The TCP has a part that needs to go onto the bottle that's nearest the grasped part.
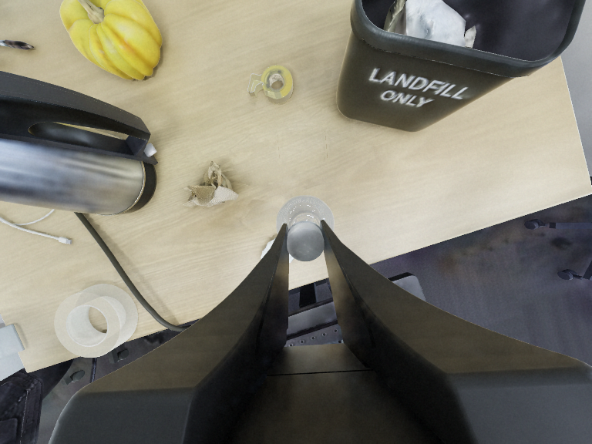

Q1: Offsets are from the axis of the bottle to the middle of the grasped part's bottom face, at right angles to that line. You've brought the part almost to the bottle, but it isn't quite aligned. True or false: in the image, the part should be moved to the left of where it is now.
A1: False

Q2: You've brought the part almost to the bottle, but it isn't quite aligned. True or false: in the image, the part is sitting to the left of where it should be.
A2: True

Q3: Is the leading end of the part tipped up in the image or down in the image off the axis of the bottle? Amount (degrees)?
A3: up, 16°

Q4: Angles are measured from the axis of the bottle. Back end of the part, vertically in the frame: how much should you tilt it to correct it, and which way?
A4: 16°, up

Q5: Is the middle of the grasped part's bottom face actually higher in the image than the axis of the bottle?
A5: no

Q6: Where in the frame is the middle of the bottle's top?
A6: (306, 229)

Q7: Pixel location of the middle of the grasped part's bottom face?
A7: (304, 238)

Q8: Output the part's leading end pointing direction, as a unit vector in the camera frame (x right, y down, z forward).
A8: [0.01, -0.34, 0.94]

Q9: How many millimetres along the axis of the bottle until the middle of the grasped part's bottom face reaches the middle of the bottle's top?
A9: Unclear from nearly end-on: probably 0 to 11 mm. A side view would help.

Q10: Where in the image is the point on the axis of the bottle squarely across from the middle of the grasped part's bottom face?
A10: (306, 230)

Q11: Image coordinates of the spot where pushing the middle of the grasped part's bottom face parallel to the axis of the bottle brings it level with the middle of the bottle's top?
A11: (304, 236)

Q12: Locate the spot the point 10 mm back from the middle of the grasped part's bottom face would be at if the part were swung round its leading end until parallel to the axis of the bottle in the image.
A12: (305, 240)
